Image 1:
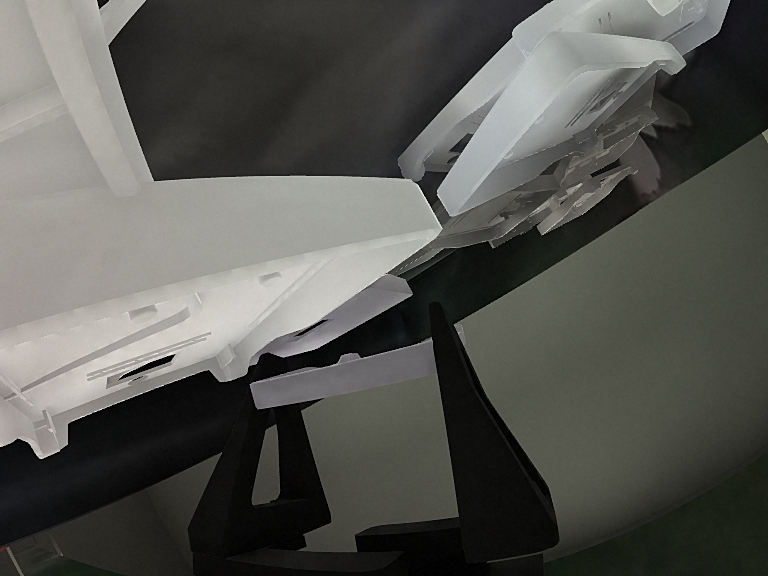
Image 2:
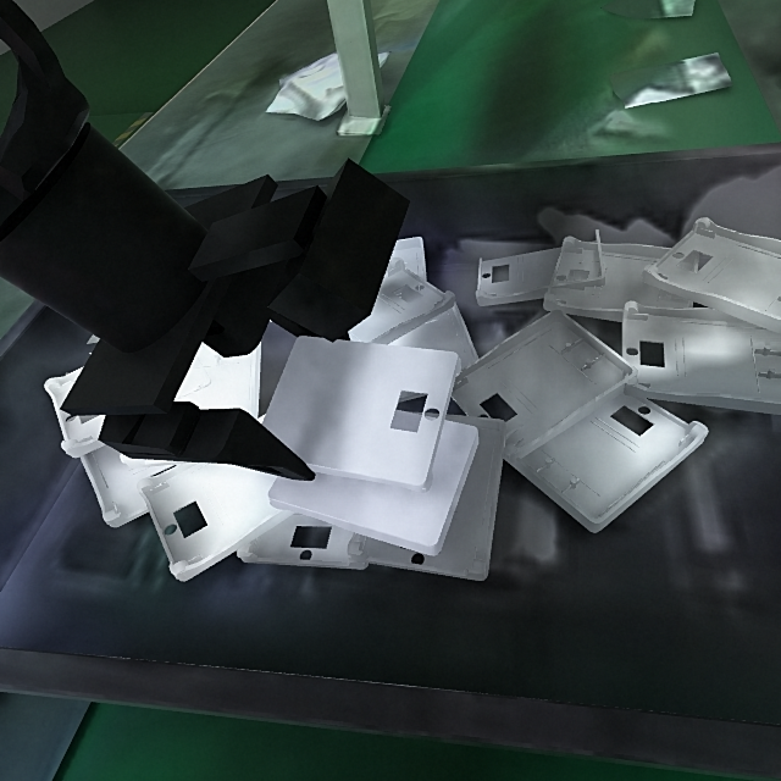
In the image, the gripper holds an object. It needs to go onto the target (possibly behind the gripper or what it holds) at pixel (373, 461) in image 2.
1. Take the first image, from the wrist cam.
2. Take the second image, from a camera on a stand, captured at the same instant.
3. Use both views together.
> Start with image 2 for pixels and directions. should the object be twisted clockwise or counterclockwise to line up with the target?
clockwise
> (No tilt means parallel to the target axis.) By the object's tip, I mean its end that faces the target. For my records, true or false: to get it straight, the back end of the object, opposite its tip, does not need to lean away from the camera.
False
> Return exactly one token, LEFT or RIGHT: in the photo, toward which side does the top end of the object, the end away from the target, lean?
LEFT
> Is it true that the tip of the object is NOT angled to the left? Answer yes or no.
yes
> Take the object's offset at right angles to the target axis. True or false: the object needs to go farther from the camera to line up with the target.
False
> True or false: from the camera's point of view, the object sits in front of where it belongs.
False
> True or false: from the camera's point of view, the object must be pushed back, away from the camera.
False
